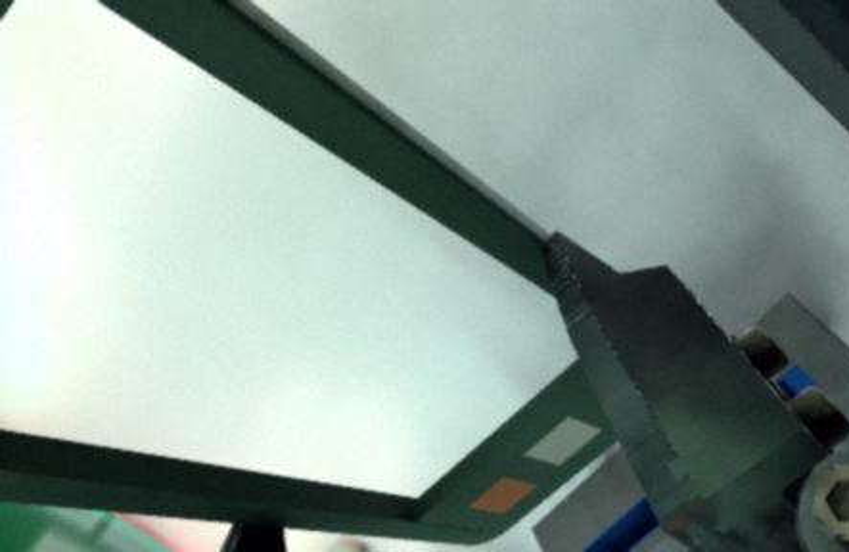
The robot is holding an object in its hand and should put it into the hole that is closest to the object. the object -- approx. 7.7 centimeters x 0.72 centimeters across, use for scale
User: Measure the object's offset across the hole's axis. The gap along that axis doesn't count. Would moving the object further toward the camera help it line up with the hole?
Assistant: Yes
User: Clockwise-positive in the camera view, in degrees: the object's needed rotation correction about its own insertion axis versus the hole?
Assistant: -2°
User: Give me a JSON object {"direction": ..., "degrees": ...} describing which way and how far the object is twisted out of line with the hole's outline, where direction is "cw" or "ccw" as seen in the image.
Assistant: {"direction": "cw", "degrees": 2}
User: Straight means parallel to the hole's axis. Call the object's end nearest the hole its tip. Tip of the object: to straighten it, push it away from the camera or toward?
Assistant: Toward
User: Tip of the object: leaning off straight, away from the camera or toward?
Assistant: Away
